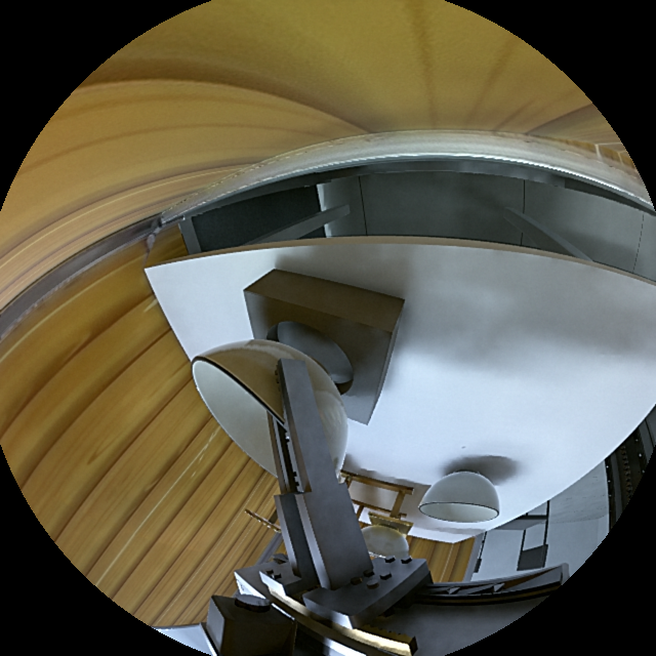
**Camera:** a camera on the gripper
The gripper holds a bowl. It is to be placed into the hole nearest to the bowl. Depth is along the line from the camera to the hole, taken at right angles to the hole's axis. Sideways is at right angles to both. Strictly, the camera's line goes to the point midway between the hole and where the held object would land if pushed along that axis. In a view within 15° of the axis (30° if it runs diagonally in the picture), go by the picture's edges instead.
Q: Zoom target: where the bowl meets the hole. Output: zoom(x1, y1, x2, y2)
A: zoom(200, 290, 400, 490)
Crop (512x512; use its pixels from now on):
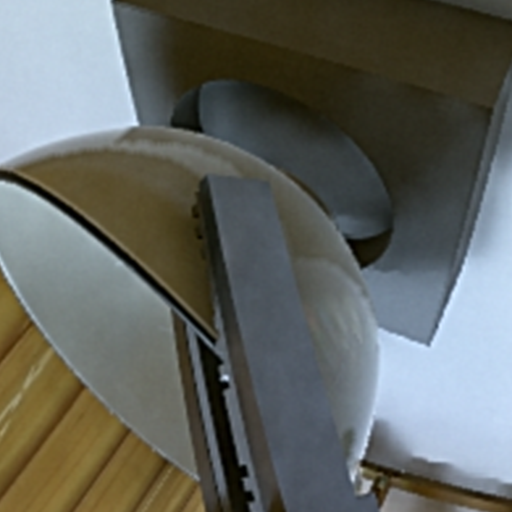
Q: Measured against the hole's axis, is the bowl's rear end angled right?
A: no
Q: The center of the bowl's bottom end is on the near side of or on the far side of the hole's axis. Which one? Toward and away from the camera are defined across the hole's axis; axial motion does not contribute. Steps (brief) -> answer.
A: Leading end at (284,220), hole at (273,187)
Gap along the axis ≈ 11.5 mm
Pushed straight in, it lands at (302,194)
Its miss has a component of 11.3 px to the near side
Scale that way ≈ 1.9 px/mm
Offset = 11.3 / 1.9 = 5.9 mm
Answer: near side
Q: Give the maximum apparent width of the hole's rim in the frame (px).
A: 255 px
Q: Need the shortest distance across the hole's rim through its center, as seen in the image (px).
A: 149 px
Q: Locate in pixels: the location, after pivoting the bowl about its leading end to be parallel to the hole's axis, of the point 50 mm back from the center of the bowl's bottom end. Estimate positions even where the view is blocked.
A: (188,356)
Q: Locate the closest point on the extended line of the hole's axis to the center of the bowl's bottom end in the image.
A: (254,212)
